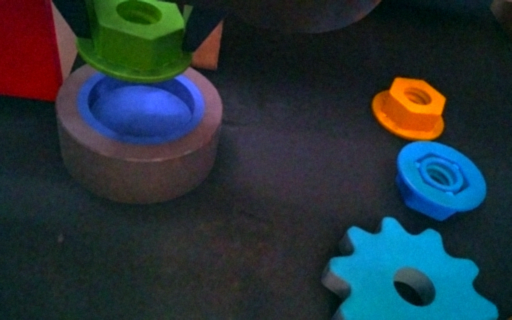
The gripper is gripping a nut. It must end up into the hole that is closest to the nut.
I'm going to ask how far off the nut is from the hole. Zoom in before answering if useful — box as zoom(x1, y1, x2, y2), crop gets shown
zoom(40, 0, 270, 230)
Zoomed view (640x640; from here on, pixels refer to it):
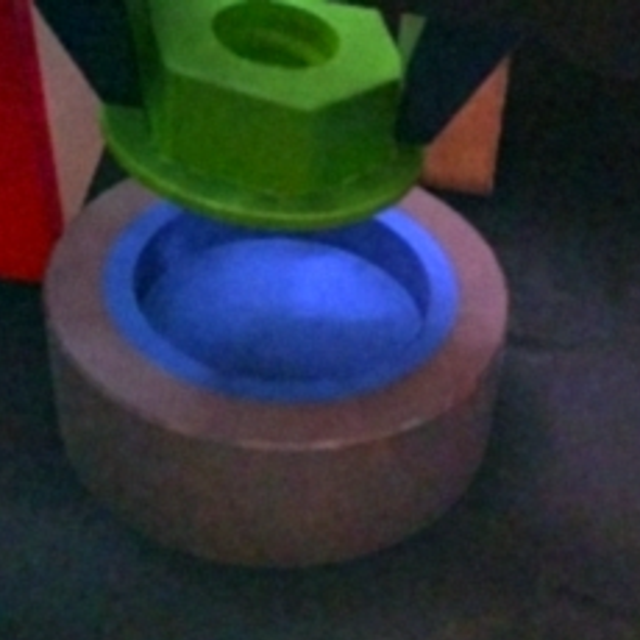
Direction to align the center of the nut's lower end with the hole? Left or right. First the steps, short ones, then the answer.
Lower end at (266, 135), hole at (286, 280)
Gap along the axis ≈ 23.8 mm
Pushed straight in, it lands at (264, 300)
Its miss has a component of 21.2 px left
Scale that way ≈ 8.36 px/mm
Offset = 21.2 / 8.36 = 2.5 mm
Final answer: Right
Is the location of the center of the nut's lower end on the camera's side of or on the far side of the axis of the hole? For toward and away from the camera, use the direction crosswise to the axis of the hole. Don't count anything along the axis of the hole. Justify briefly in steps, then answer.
Lower end at (266, 135), hole at (286, 280)
Gap along the axis ≈ 23.8 mm
Pushed straight in, it lands at (264, 300)
Its miss has a component of 20.4 px towards the camera
Scale that way ≈ 5.29 px/mm
Offset = 20.4 / 5.29 = 3.9 mm
Final answer: Camera's side
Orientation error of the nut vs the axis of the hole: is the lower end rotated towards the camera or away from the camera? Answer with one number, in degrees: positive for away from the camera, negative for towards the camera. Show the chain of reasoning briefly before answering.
If it were straight, the nut would be seen about 56° from end-on
It's seen about 56° from end-on
Its tail end leans 56 - 56 = 0°
Final answer: 0
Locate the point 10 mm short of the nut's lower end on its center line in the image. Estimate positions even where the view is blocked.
(274, 54)
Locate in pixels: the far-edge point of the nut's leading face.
(269, 51)
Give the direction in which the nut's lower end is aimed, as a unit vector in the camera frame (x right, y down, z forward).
[-0.25, 0.68, 0.68]
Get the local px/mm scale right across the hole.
8.3
